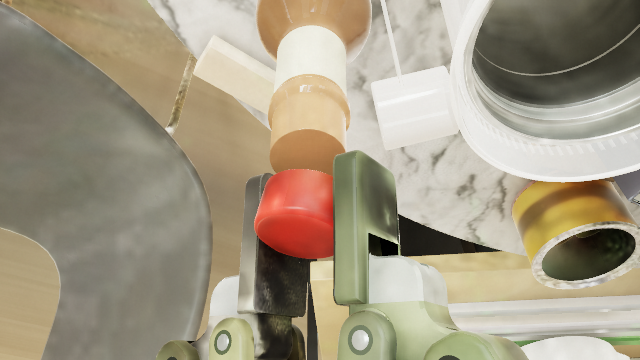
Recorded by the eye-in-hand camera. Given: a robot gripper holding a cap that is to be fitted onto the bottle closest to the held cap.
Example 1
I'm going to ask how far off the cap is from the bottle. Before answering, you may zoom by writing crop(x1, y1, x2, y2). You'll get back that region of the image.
crop(180, 60, 380, 260)
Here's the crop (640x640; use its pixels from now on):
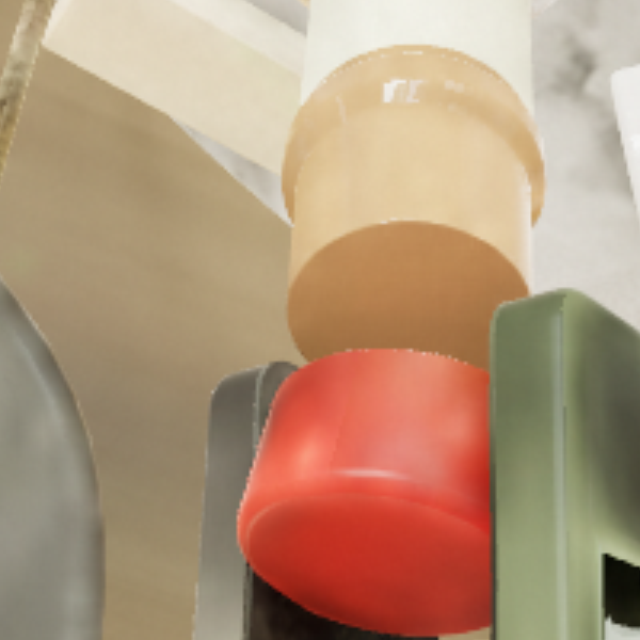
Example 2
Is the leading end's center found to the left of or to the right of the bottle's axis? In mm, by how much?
right, 0.5 mm
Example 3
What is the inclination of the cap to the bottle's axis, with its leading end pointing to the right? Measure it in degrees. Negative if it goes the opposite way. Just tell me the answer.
7.9
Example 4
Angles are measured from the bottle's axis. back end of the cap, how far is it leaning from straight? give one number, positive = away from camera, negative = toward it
+10.2°
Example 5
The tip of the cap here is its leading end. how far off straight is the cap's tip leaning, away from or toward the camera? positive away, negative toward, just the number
-10.2°
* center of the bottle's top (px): (410, 318)
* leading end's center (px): (415, 439)
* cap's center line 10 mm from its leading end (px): (397, 543)
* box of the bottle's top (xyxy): [286, 221, 534, 404]
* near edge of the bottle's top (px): (411, 219)
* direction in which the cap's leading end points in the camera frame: [0.13, -0.81, 0.57]
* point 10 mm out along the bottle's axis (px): (409, 397)
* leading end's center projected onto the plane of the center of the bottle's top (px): (416, 318)
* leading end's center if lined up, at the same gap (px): (408, 439)
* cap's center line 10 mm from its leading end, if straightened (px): (414, 532)
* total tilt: 12.9°
